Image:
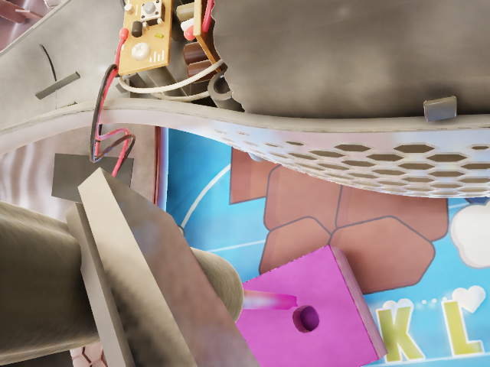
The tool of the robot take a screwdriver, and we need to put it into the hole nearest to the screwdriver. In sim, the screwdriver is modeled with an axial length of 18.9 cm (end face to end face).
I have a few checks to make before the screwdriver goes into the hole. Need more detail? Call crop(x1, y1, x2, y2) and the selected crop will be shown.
crop(250, 260, 350, 360)
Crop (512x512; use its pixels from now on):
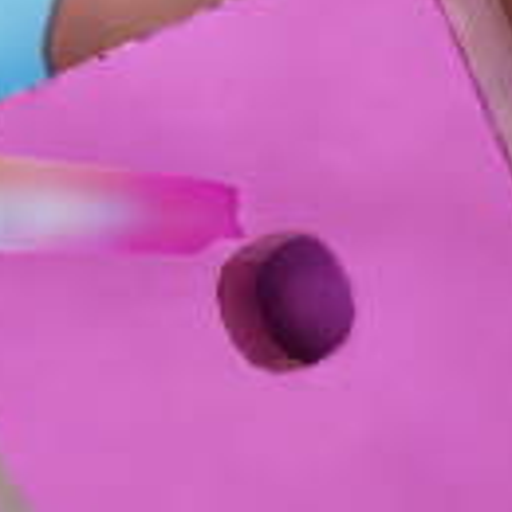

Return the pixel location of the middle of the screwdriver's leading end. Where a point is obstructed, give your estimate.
[231, 217]

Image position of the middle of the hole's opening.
[284, 301]

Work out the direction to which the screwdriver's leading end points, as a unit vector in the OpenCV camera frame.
[0.34, 0.21, 0.92]

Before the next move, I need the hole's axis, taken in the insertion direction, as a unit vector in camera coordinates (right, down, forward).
[0.34, 0.19, 0.92]

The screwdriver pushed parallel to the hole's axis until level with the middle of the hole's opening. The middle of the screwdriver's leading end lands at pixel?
[246, 217]

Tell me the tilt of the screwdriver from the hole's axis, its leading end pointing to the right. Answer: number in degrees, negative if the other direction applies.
-0.3

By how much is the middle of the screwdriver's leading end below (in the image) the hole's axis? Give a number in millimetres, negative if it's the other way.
-5.3

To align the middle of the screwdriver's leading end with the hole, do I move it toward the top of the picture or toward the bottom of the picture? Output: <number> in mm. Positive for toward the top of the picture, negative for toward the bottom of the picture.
-5.3

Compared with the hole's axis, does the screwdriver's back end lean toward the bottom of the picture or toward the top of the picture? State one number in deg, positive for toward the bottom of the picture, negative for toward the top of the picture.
-0.9
